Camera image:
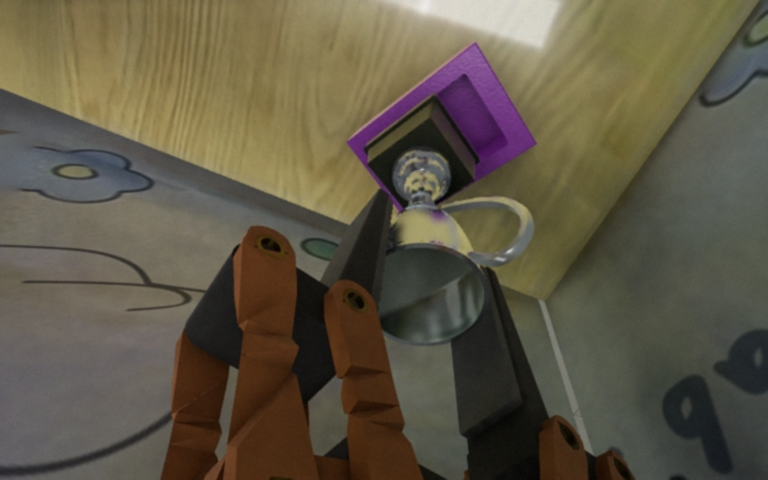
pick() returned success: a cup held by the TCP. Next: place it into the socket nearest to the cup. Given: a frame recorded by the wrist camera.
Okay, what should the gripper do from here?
Tilt the cup's tail end 4° left and 4° up in the image, pivoting on its leading end. Move the cup 16 mm right and 4 mm up in the image. Then push it straight in.
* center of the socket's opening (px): (449, 135)
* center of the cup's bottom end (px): (421, 151)
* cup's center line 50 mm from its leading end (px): (420, 184)
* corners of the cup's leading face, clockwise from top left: (364, 145), (434, 91), (479, 156), (410, 202)
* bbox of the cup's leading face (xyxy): [364, 91, 479, 202]
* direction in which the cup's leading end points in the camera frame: [0.10, -0.52, 0.85]

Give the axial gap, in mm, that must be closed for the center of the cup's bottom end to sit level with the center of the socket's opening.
Unclear from nearly end-on: about 3 to 31 mm. A side view would settle it.
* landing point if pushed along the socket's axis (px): (424, 140)
